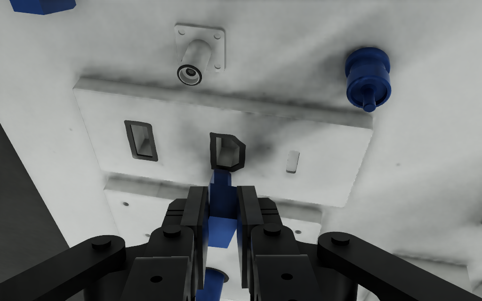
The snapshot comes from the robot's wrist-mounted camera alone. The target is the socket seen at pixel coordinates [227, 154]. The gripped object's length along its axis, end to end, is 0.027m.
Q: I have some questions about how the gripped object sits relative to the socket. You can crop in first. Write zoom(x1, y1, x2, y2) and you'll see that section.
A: zoom(160, 120, 300, 260)
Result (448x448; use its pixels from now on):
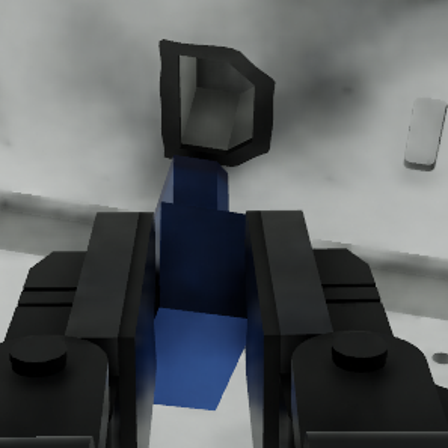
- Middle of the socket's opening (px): (215,109)
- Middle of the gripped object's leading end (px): (188,198)
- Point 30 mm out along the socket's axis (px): (167,298)
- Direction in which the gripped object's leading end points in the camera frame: [-0.04, -0.71, 0.70]
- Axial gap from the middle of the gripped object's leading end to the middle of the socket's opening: 3 mm
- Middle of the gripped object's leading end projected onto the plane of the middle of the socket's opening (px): (193,179)
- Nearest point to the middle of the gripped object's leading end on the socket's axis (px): (210,128)
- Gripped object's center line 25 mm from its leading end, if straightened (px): (148,352)
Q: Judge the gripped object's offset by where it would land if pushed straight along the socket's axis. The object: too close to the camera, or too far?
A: Too far
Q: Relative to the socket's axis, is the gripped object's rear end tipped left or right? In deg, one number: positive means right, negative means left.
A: 11
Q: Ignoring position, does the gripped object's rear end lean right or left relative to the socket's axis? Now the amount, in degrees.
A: Right, 11°
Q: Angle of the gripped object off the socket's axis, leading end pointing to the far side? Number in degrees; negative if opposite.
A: 4
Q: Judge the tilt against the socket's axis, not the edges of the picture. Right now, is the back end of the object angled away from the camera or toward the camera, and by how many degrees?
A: Toward the camera, 4 degrees
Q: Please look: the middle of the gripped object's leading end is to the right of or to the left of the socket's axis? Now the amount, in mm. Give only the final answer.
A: Left, 1 mm
